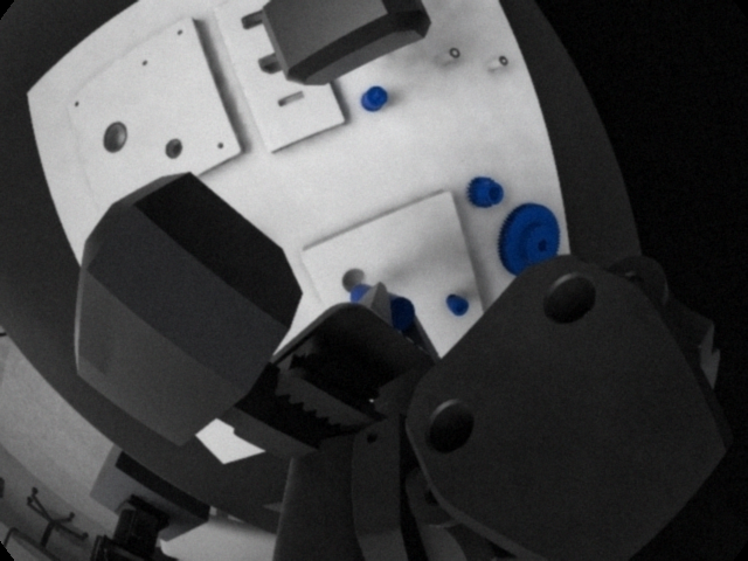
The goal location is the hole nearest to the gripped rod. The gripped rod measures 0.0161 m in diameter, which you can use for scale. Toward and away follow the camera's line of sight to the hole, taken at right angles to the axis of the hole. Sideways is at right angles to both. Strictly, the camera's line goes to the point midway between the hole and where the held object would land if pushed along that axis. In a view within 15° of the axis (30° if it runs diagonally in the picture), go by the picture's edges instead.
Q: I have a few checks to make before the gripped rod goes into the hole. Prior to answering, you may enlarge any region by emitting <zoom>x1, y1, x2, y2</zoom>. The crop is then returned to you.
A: <zoom>290, 220, 430, 360</zoom>
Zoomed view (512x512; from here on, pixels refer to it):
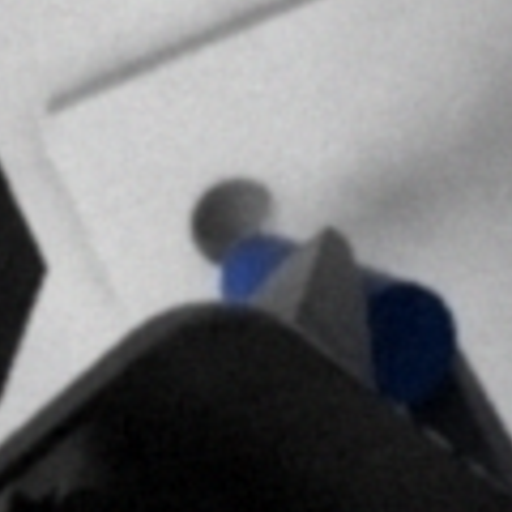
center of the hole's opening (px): (238, 224)
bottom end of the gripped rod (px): (265, 282)
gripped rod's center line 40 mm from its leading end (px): (371, 332)
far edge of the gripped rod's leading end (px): (287, 322)
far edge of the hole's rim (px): (259, 263)
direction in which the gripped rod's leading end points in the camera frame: [-0.38, -0.12, 0.92]
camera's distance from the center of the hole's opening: 20.3 cm
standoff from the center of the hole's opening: 18.4 mm
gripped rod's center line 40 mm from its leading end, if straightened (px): (321, 389)
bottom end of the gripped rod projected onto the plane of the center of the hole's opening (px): (247, 245)
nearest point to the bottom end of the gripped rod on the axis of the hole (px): (256, 259)

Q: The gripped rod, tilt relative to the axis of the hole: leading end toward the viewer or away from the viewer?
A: away

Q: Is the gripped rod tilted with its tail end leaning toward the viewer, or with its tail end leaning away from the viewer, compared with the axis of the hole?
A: toward

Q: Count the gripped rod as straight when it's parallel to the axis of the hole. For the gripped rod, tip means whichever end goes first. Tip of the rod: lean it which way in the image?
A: Right

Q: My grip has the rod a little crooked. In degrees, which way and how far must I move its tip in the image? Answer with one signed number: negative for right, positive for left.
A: -13°

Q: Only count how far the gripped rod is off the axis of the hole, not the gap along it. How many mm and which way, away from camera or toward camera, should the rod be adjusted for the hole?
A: 4.3 mm toward the camera.
